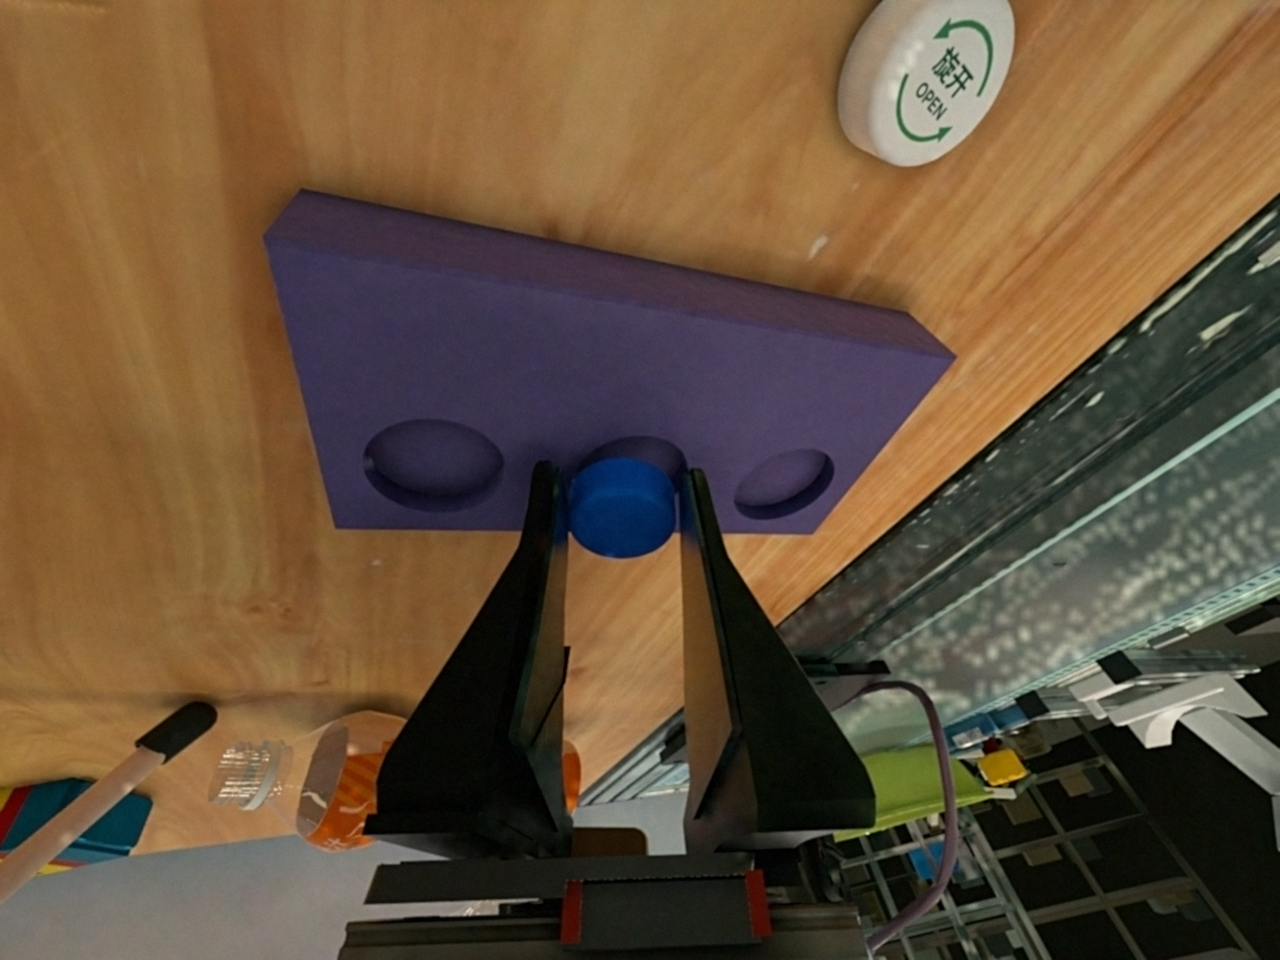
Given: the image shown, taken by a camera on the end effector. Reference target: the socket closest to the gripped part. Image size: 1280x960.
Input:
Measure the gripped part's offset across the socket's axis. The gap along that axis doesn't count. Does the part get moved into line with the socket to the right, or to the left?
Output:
right

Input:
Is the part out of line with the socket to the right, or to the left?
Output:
left

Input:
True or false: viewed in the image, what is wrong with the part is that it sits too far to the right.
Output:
False

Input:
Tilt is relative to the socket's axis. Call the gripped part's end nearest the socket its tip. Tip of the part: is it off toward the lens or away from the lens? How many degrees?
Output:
Away from the lens, 5°

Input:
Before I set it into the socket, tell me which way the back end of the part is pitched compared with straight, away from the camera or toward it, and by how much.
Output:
Toward the camera by 5°

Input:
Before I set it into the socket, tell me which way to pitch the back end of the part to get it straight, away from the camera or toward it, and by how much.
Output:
Away from the camera by 5°

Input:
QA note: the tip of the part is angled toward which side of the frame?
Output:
Right

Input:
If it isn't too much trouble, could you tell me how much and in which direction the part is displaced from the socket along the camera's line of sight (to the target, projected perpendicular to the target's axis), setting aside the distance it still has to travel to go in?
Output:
4.2 mm toward the camera

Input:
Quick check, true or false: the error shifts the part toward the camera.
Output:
True

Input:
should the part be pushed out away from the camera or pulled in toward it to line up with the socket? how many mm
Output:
pushed out away from the camera, 4.2 mm
